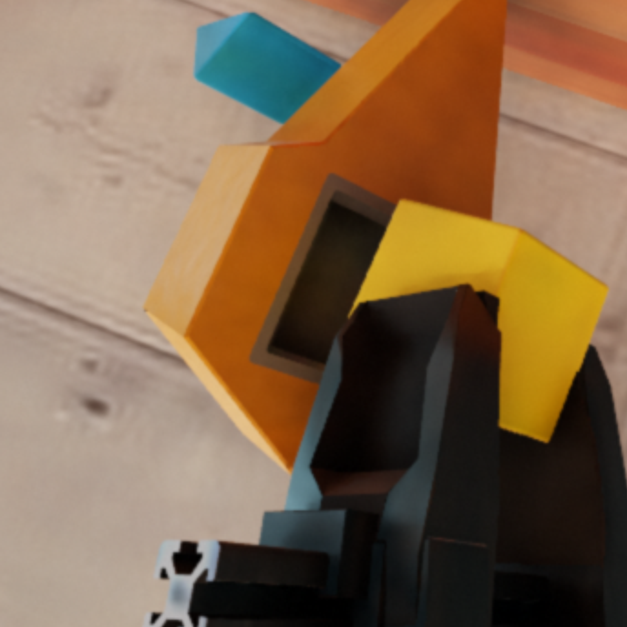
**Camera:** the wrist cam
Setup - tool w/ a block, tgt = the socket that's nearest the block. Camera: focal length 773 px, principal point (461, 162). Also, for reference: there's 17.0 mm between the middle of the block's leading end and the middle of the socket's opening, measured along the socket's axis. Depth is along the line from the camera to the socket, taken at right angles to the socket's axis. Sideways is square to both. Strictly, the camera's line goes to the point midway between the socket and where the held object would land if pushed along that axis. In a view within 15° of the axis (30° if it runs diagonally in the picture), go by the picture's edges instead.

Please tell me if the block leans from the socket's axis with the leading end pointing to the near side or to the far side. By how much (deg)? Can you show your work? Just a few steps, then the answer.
If it were straight, the block would be seen about 34° from end-on
It's seen about 46° from end-on
Its back end leans 46 - 34 = 12° to the far side, so its leading end points to the near side
Answer: near side, 12°
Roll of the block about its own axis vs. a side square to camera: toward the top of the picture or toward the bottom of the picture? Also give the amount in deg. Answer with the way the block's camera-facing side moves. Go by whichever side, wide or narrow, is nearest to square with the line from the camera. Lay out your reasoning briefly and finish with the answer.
Across its leading end, its midline runs from (387, 371) to (448, 226)
Square to the camera, that would run from (390, 371) to (445, 225)
So it's rolled about 3° toward the top of the picture
Answer: up, 3°
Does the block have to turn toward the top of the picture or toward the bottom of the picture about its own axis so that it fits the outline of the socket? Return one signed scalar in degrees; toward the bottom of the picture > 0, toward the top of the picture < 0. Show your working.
Across its leading end, its midline runs from (387, 371) to (448, 226)
Matched to the socket, that would run from (388, 371) to (447, 226)
So it's rolled about 1° toward the top of the picture
Answer: 1
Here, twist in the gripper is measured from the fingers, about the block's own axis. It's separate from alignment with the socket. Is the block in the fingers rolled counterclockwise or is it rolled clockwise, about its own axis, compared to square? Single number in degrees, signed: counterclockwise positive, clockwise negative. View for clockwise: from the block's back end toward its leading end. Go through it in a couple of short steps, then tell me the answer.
Across its leading end, its midline runs from (387, 371) to (448, 226)
Square in the fingers, that would run from (387, 371) to (448, 226)
So it's rolled about 0°
Answer: 0
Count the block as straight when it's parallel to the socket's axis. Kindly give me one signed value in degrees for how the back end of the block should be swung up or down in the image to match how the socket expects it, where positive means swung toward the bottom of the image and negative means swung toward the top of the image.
-2°
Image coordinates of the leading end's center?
(418, 297)
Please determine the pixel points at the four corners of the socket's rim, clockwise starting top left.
(335, 188), (461, 250), (405, 398), (265, 351)
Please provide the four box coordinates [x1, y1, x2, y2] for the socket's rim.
[265, 188, 461, 398]
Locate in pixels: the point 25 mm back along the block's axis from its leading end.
(520, 335)
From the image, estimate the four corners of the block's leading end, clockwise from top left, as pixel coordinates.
(398, 196), (491, 252), (437, 388), (330, 350)
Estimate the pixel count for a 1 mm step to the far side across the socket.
4.2
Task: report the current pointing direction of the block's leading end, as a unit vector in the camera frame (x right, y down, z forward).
[-0.71, -0.13, 0.69]
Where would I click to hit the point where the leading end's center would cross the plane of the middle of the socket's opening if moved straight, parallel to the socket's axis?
(374, 283)
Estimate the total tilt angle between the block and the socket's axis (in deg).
12°
